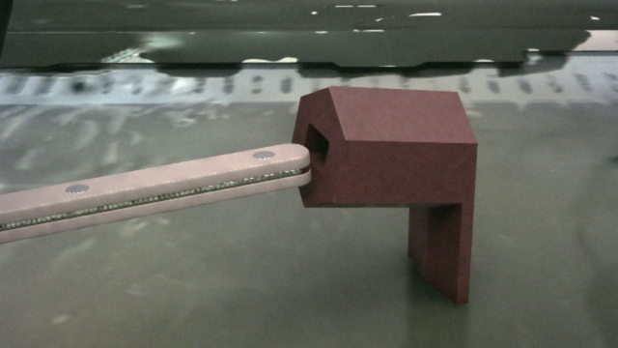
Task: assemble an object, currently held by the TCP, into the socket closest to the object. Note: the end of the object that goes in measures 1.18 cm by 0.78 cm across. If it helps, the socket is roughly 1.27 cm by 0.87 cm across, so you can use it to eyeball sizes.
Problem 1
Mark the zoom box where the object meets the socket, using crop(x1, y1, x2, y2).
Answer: crop(170, 40, 370, 240)
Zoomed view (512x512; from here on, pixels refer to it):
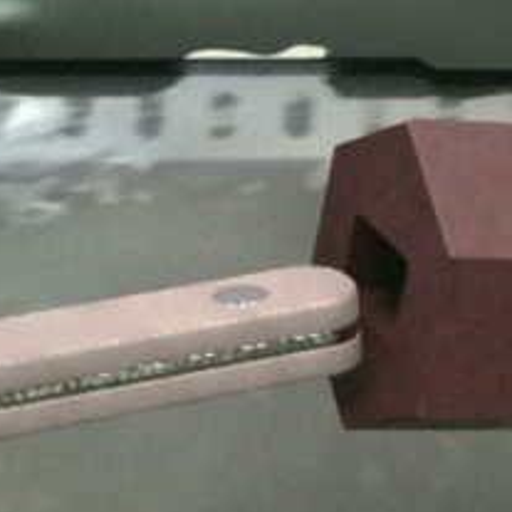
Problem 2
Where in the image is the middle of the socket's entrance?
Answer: [373, 277]
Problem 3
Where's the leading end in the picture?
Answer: [354, 312]
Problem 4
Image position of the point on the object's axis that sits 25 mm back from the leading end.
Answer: [105, 357]
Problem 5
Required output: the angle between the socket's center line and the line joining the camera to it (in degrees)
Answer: 64°
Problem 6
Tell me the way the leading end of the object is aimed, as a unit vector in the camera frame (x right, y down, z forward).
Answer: [0.93, -0.17, 0.33]
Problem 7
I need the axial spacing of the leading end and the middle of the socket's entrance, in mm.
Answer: 1.3 mm
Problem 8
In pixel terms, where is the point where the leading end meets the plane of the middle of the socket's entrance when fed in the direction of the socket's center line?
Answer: [366, 312]
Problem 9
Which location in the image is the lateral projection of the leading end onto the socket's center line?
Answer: [361, 277]
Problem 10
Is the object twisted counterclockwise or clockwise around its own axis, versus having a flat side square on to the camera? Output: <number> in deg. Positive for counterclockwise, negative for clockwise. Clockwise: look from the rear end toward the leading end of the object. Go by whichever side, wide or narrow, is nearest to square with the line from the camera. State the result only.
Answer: -21
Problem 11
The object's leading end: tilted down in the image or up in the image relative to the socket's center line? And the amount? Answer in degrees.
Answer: up, 11°
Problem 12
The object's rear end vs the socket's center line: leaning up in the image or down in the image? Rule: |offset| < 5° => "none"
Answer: down
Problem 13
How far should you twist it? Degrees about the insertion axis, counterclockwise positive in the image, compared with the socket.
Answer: -7
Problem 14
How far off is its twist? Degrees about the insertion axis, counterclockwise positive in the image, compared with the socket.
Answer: +7
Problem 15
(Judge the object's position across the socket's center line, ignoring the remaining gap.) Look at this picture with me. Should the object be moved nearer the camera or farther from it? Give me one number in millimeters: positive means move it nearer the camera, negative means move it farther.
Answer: +1.4 mm
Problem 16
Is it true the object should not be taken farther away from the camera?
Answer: Yes
